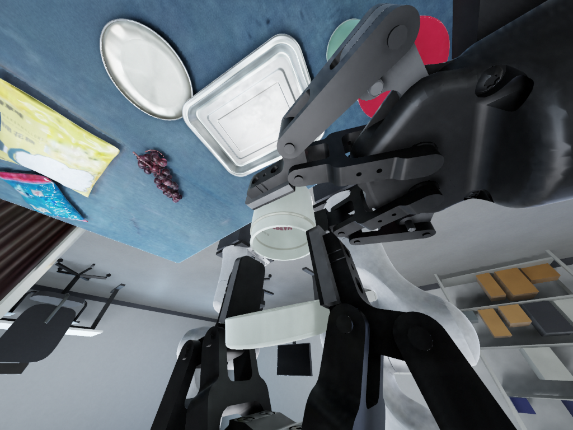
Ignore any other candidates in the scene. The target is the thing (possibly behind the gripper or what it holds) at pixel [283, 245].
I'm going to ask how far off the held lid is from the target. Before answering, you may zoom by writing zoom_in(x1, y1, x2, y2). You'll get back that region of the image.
zoom_in(200, 170, 390, 360)
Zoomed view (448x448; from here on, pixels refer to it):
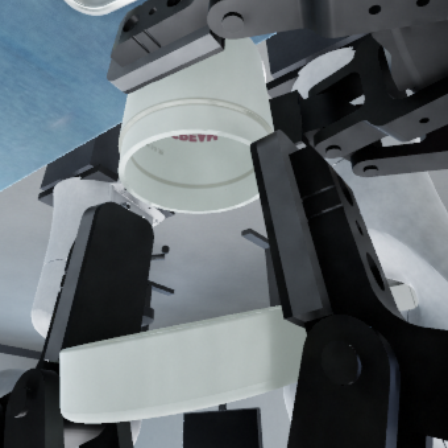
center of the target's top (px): (197, 178)
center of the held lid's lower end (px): (194, 323)
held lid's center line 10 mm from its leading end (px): (202, 379)
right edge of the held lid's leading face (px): (316, 299)
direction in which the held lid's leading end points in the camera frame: [-0.17, -0.88, 0.45]
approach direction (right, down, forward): [0.00, -0.75, 0.66]
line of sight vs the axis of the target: 59°
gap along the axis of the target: 40 mm
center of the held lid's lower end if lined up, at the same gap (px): (194, 332)
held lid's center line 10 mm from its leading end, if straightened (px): (193, 380)
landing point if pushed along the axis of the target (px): (197, 162)
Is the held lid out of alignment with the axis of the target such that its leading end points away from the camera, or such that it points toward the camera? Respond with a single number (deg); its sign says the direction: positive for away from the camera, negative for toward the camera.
-14
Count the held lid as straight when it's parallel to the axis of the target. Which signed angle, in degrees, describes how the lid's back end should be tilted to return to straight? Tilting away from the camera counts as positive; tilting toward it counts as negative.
-14°
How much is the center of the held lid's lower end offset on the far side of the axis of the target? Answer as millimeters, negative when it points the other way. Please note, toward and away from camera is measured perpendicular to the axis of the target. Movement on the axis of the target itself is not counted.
-8
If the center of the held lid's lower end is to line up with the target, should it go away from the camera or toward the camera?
away
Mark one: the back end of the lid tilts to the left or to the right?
right
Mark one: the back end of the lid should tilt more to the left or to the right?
left
